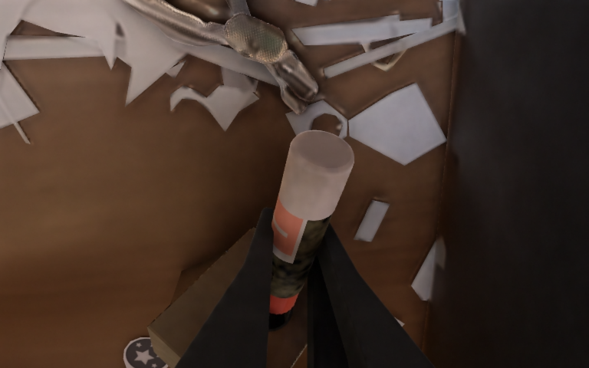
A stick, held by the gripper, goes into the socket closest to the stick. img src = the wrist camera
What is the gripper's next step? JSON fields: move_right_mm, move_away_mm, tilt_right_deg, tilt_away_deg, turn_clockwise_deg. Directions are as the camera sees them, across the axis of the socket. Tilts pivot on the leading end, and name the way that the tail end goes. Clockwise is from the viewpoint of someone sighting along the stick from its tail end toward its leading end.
{"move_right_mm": -1.8, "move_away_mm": 0.3, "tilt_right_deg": 1, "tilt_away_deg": -4, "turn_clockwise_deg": 0}
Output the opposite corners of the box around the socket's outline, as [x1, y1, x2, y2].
[245, 285, 290, 329]
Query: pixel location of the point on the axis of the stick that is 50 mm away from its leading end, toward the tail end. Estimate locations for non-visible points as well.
[300, 222]
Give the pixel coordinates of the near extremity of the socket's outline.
[261, 327]
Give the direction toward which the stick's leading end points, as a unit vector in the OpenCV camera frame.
[-0.19, 0.70, 0.69]
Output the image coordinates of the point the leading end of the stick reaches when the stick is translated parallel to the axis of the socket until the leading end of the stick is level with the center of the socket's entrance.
[272, 308]
